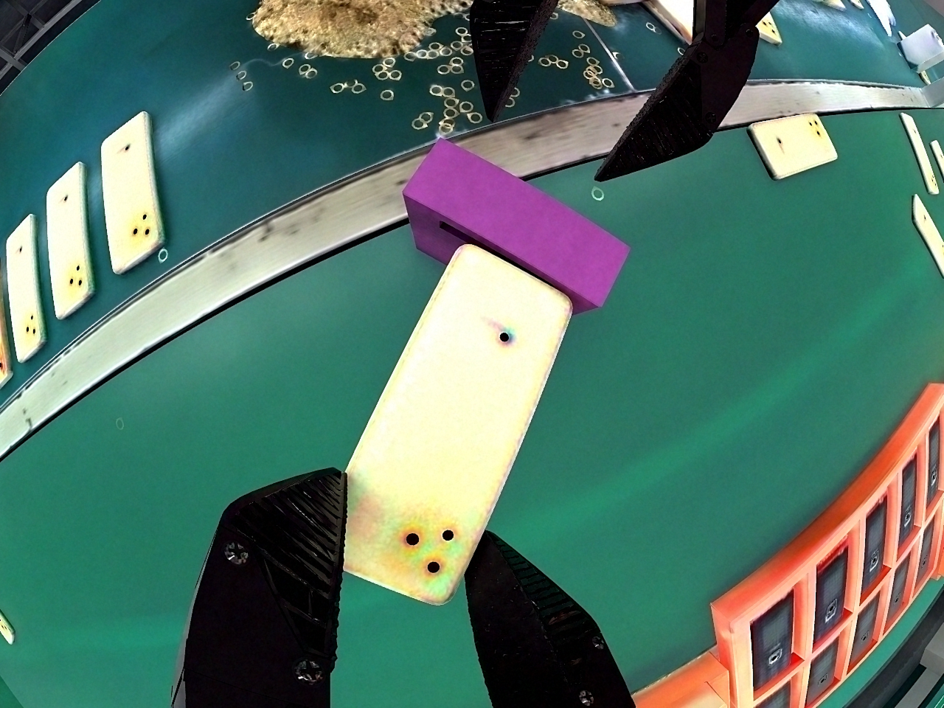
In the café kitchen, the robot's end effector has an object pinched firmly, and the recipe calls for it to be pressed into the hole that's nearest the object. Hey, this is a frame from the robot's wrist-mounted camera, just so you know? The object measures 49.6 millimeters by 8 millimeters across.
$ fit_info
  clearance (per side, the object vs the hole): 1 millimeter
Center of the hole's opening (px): [496, 255]
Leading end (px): [518, 272]
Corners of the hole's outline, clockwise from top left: [439, 219], [556, 286], [549, 290], [439, 227]
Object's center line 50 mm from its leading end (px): [465, 390]
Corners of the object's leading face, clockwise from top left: [468, 239], [573, 296], [564, 303], [463, 248]
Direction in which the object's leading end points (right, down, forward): [0.40, -0.87, 0.28]
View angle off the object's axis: 60°
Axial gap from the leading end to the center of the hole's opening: 0.003 m
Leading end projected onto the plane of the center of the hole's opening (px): [521, 266]
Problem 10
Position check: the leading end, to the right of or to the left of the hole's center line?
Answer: Right
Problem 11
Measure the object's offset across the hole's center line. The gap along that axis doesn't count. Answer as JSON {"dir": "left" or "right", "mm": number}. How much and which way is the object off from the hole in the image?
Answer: {"dir": "right", "mm": 11}
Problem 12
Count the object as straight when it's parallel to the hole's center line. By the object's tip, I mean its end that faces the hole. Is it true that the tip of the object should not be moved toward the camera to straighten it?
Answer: No
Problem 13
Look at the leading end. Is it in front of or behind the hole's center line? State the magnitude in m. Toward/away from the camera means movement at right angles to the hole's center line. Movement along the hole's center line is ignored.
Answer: In front, 0.004 m
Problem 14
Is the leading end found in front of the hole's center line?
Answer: Yes
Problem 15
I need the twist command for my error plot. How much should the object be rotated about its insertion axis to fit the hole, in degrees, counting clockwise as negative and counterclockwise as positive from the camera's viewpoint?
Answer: 3°
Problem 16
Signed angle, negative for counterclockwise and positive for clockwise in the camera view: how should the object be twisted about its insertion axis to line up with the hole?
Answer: -3°
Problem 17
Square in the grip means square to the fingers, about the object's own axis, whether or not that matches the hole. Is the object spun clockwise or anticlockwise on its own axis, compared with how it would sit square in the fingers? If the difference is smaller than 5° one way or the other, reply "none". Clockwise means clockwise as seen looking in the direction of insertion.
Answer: Anticlockwise
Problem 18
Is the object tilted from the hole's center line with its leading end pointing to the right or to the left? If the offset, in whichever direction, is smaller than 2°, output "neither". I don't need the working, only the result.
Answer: Left
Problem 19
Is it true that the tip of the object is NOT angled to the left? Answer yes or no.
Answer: no
